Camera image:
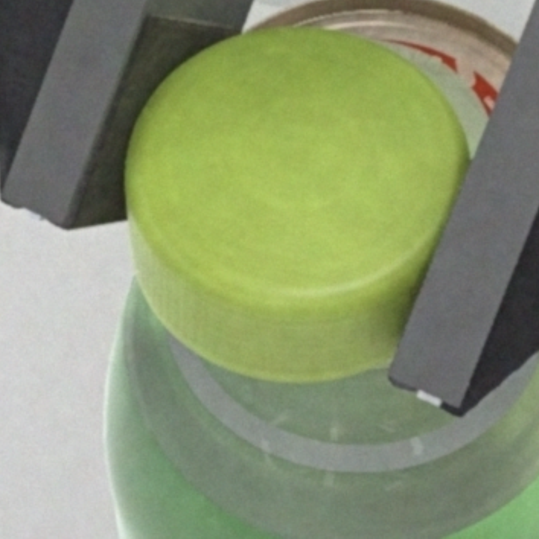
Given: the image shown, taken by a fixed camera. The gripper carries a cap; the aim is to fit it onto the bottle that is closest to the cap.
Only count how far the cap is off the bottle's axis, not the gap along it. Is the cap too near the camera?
Yes

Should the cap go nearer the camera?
No

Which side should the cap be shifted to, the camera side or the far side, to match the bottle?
The far side, 13.3 mm.

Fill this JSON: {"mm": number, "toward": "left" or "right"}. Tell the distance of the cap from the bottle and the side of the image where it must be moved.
{"mm": 5.8, "toward": "right"}
